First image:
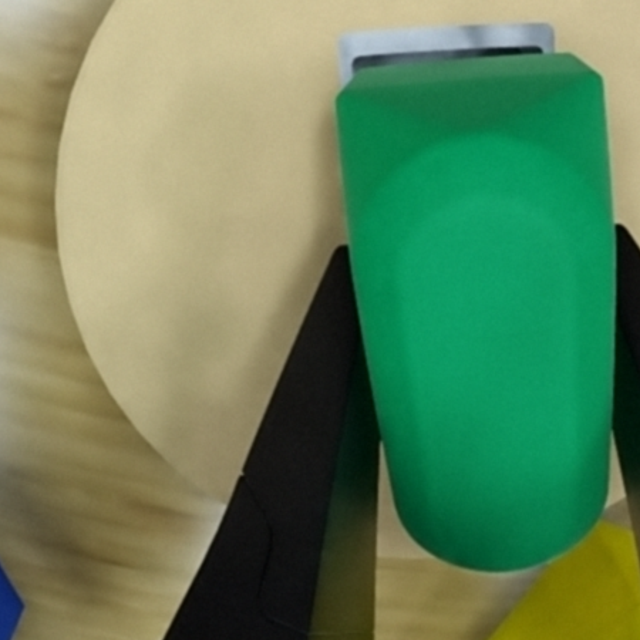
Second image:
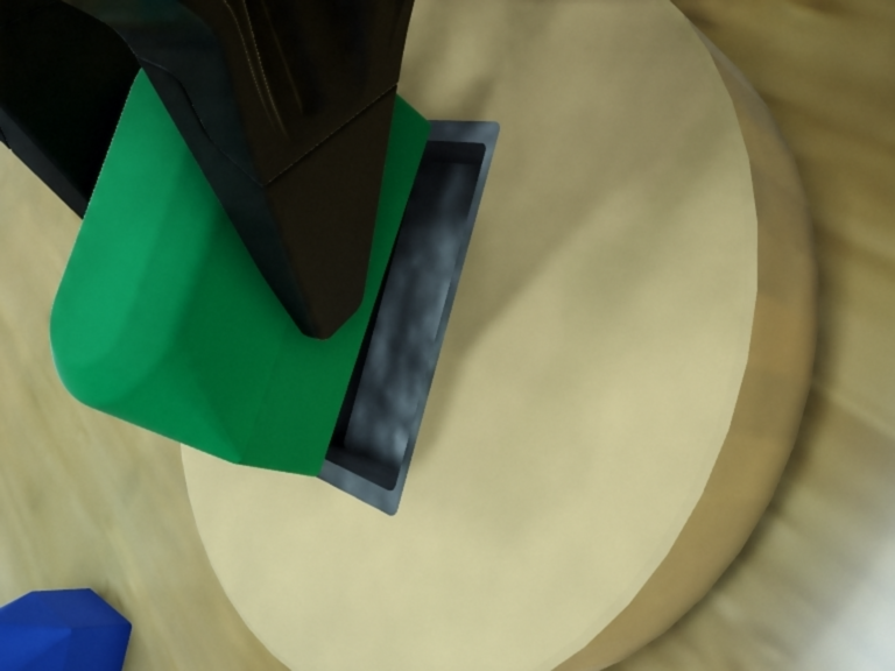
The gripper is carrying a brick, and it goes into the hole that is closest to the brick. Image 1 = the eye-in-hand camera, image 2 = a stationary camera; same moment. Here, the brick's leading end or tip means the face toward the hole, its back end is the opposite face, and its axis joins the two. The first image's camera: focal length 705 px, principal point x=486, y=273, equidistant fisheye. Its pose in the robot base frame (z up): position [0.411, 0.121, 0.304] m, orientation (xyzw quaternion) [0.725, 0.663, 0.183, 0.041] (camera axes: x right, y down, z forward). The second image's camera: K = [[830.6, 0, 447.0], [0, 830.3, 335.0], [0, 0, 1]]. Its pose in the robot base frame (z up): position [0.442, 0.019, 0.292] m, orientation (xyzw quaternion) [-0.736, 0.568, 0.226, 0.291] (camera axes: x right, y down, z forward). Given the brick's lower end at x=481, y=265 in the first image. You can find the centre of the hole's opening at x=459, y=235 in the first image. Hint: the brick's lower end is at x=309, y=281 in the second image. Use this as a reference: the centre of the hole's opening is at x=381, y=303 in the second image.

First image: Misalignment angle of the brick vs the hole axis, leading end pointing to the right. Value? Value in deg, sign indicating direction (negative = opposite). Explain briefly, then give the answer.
Leading end at x=481, y=265
30 mm back along its center line: x=491, y=369
If it were straight, that would be at x=534, y=339
The difference has a component of 40.8 px to the left
At about 8.3 px/mm, that's 40.8 / 8.3 = 4.9 mm
Its back end leans asin(4.9 / 30) = 9° that way, so its leading end points to the right
=> 9
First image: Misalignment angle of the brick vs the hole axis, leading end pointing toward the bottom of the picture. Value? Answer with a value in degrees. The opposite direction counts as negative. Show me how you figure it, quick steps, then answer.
Leading end at x=481, y=265
30 mm back along its center line: x=491, y=369
If it were straight, that would be at x=534, y=339
The difference has a component of 28.2 px toward the bottom of the picture
At about 7.73 px/mm, that's 28.2 / 7.73 = 3.6 mm
Its back end leans asin(3.6 / 30) = 7° that way, so its leading end points toward the top of the picture
=> -7
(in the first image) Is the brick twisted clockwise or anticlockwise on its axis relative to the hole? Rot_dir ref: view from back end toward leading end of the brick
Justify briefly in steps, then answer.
Across its leading end, its midline runs from x=380, y=273 to x=582, y=256
Matched to the hole, that would run from x=380, y=269 to x=582, y=260
So it's rolled about 2° anticlockwise
=> Anticlockwise
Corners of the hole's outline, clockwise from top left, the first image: x=351, y=56, x=543, y=45, x=551, y=385, x=384, y=408
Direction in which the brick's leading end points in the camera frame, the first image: [-0.05, -0.42, 0.91]
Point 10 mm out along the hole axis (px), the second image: x=342, y=292
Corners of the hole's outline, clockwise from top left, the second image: x=369, y=137, x=487, y=143, x=393, y=493, x=288, y=441
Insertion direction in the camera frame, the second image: [0.66, 0.17, 0.73]
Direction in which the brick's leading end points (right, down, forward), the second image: [0.50, 0.24, 0.83]
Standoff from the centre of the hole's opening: 17.6 mm
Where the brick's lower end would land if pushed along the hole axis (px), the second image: x=380, y=301
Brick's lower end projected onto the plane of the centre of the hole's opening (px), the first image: x=461, y=236
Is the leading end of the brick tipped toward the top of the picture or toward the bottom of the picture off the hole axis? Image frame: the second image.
Down
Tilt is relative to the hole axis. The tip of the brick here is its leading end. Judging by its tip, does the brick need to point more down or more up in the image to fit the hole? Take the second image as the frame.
up
